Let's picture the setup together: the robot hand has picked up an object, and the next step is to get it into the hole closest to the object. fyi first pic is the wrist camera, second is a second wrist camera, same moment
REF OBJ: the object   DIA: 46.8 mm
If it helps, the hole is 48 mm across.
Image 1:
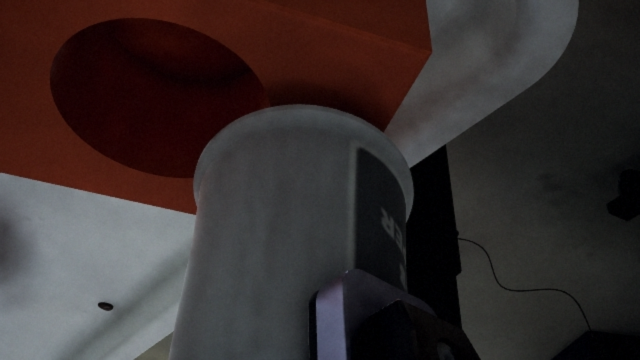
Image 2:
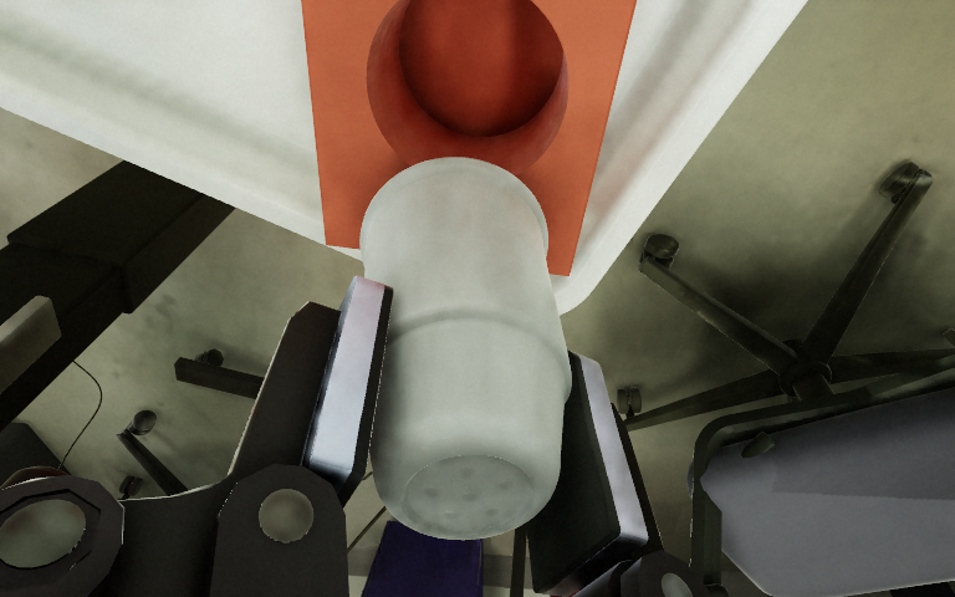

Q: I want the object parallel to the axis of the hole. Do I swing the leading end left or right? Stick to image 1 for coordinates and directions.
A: Left

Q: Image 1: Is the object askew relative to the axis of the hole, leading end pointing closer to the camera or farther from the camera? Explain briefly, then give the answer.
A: Leading end at [303, 192]
30 mm back along its center line: [294, 305]
If it were straight, that would be at [294, 319]
The difference has a component of 12.3 px closer to the camera
At about 2.66 px/mm, that's 12.3 / 2.66 = 4.6 mm
Its back end leans asin(4.6 / 30) = 9° that way, so its leading end points farther from the camera
Answer: Farther
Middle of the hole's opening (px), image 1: [163, 109]
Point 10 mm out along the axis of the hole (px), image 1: [153, 142]
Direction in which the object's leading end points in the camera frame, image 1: [0.03, -0.66, 0.75]
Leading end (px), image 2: [454, 245]
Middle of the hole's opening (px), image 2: [466, 93]
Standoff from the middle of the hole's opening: 14.8 mm
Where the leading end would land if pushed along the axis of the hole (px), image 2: [461, 216]
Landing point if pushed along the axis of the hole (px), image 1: [307, 141]

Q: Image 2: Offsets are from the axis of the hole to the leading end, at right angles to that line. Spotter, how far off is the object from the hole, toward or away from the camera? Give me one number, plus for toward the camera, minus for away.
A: -32.2 mm
